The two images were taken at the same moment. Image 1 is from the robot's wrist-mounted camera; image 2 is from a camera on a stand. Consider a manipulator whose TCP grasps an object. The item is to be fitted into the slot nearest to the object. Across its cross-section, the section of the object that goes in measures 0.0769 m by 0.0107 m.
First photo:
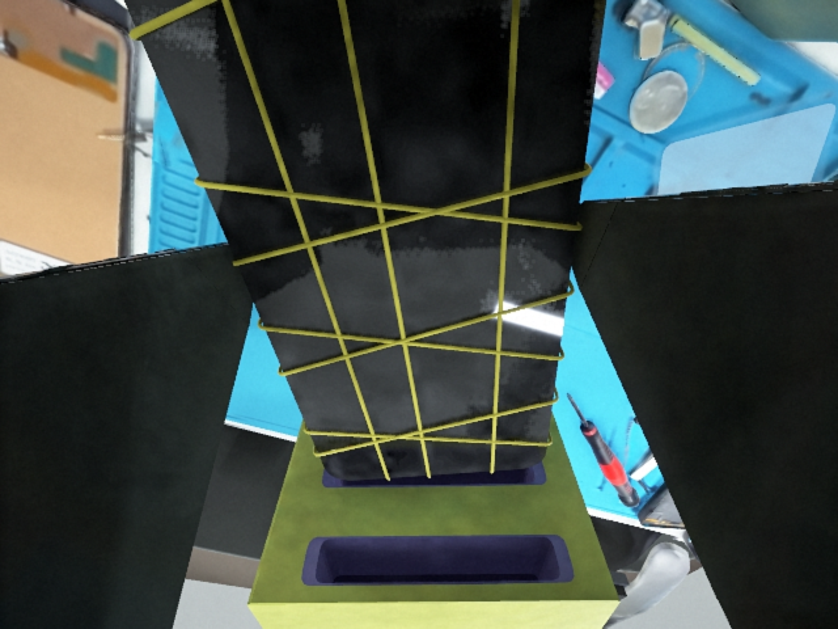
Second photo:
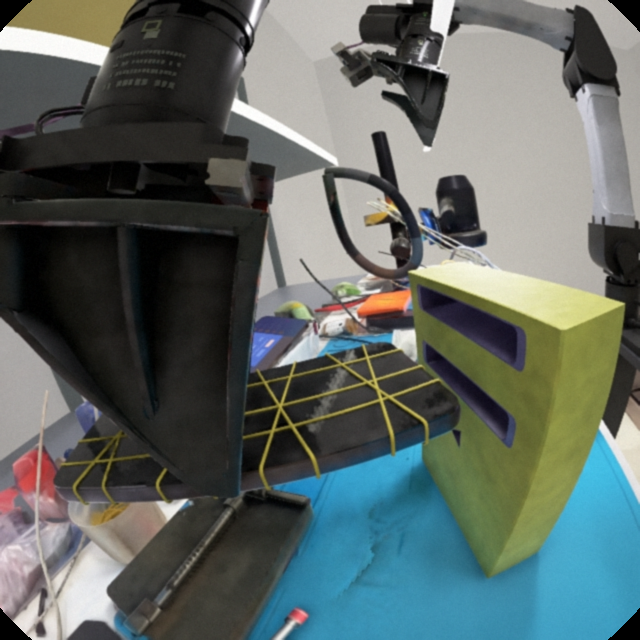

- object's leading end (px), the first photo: (435, 466)
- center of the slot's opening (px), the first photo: (433, 469)
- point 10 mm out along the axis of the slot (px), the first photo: (433, 453)
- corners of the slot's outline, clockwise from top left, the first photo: (337, 455), (529, 453), (537, 483), (331, 485)
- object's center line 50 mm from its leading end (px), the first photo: (420, 362)
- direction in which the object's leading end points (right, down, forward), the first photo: [0.11, 0.80, 0.58]
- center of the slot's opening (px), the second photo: (459, 383)
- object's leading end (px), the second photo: (422, 372)
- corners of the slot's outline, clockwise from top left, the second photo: (425, 341), (510, 415), (505, 443), (426, 362)
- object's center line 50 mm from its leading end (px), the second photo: (311, 404)
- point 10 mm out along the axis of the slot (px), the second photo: (440, 388)
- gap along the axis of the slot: 19 mm
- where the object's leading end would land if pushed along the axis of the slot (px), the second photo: (458, 361)
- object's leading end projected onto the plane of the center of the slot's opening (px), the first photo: (435, 496)
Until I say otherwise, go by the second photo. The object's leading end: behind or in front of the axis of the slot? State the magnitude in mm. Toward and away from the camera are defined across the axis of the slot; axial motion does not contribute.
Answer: in front, 6 mm
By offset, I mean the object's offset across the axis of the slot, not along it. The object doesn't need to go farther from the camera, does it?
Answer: Yes, it does.
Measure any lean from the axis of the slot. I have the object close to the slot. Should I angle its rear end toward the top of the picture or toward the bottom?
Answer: Top
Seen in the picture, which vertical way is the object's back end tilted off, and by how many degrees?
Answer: Down, 2°
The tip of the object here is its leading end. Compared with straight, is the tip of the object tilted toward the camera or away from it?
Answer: The tip is tilted 5° away from the camera.
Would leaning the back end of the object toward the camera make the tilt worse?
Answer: Yes
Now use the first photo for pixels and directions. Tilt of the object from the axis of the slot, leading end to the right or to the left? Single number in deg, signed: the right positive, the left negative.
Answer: 5
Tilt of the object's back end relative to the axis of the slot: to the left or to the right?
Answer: left
